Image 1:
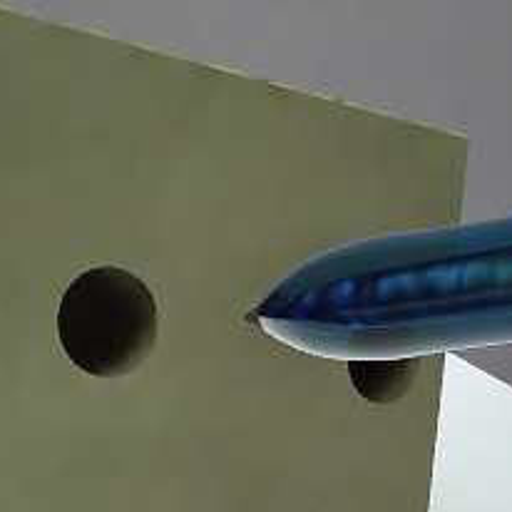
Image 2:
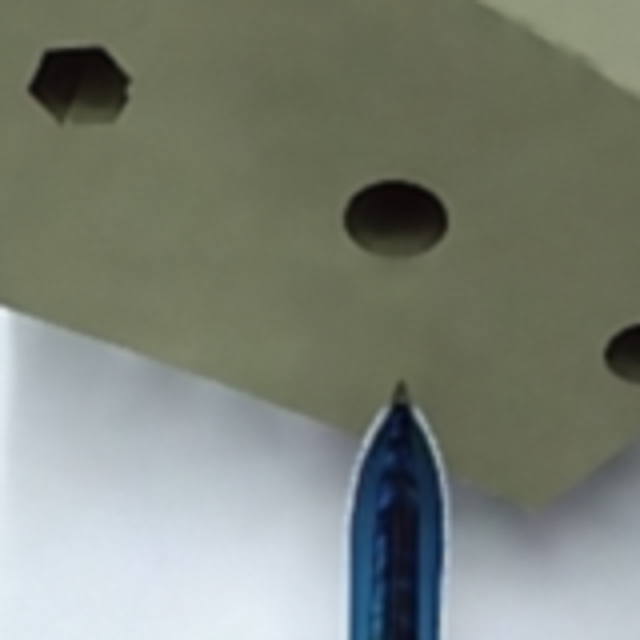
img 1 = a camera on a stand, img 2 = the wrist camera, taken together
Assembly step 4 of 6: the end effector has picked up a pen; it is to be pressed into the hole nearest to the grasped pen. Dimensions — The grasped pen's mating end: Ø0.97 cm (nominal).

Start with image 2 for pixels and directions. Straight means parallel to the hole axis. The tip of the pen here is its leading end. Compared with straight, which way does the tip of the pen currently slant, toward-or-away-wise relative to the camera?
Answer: Away from the camera

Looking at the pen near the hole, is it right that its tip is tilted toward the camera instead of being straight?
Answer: No

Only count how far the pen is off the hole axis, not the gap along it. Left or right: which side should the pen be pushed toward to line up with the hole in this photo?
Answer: left
